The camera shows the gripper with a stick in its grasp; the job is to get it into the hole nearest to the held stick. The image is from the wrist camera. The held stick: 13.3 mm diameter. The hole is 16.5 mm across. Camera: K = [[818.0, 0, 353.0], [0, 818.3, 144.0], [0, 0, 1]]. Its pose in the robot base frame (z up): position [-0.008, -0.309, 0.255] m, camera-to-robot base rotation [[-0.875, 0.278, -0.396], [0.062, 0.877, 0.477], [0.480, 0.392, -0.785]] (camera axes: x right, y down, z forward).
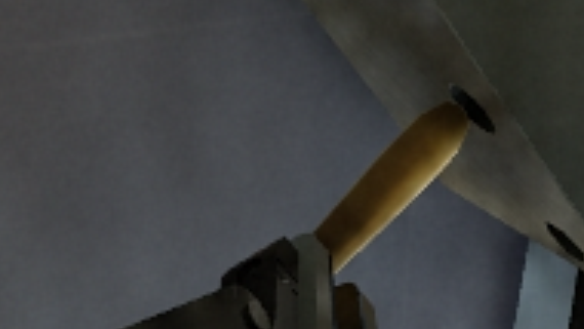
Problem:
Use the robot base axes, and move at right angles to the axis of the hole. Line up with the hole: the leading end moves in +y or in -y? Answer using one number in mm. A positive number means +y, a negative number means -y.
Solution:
1.2

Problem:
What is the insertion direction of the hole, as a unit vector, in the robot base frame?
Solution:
[-0.88, -0.48, 0.00]

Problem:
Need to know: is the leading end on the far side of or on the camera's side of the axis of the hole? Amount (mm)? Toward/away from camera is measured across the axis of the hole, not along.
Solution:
Hard to tell from this view: probably between 4.0 mm to the camera's side and 9.0 mm to the far side. I'd look again from closer, or from another side.

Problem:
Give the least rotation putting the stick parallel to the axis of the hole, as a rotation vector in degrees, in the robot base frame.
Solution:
[-6, 10, 5]

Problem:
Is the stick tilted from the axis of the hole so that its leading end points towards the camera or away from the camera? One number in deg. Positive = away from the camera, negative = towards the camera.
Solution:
12.4

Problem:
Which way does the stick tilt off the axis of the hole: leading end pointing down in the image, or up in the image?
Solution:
up

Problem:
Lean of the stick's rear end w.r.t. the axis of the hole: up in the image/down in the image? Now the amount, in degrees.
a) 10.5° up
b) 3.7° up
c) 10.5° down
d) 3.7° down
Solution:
d

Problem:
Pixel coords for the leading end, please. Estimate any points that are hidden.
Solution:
(460, 109)

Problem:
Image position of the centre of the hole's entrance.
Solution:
(471, 109)

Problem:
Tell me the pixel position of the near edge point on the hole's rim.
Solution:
(478, 103)

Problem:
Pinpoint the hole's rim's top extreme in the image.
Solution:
(449, 84)

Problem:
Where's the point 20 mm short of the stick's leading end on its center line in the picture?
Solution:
(409, 164)

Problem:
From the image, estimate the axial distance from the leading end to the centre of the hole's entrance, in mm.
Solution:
2.1

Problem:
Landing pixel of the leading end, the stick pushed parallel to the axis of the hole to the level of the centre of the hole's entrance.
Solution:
(466, 104)
